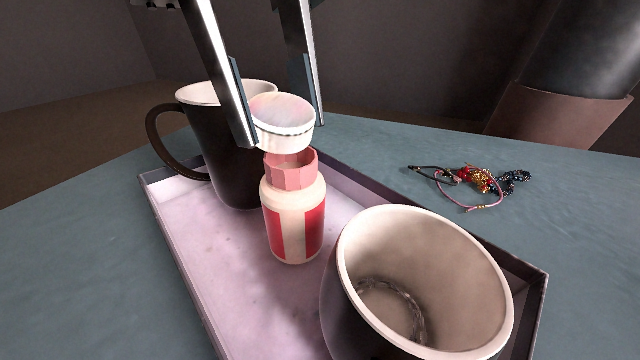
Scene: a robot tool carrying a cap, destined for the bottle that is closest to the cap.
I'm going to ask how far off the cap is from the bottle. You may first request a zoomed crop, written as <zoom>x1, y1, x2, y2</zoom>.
<zoom>230, 80, 340, 190</zoom>
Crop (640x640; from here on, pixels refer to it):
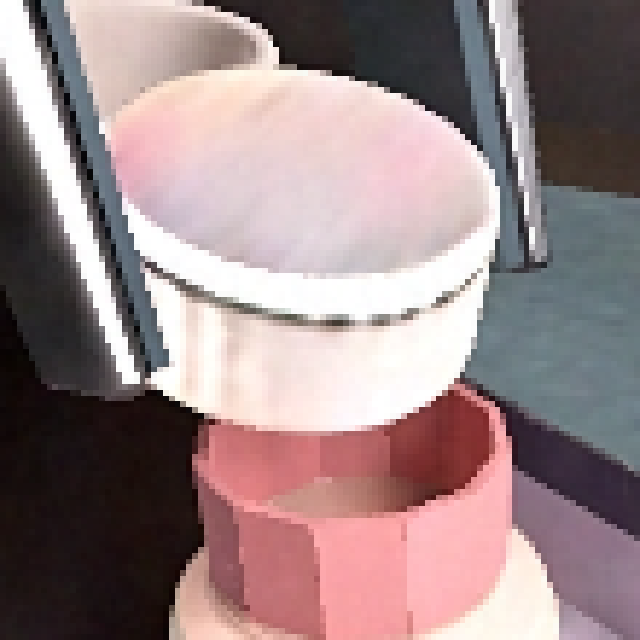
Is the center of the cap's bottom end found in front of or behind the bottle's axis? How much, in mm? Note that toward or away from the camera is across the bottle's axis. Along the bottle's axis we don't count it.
11.3 mm behind
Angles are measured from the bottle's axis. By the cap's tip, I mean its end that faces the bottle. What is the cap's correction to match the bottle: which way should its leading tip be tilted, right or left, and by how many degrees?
Right, 7.9 degrees
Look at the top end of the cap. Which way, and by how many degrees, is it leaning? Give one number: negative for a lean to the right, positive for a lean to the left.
-7.9°
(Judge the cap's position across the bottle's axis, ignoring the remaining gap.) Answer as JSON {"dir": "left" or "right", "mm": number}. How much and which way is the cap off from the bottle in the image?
{"dir": "left", "mm": 5.3}
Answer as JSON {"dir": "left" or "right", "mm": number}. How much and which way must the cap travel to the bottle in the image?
{"dir": "right", "mm": 5.3}
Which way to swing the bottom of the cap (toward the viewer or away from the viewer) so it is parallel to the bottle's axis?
Toward
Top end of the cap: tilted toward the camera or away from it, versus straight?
Toward
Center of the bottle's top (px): (352, 437)
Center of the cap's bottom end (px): (293, 314)
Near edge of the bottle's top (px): (362, 526)
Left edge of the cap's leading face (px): (103, 303)
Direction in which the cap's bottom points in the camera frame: [-0.19, 0.64, 0.74]
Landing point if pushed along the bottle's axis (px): (301, 392)
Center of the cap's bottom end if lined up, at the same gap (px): (346, 357)
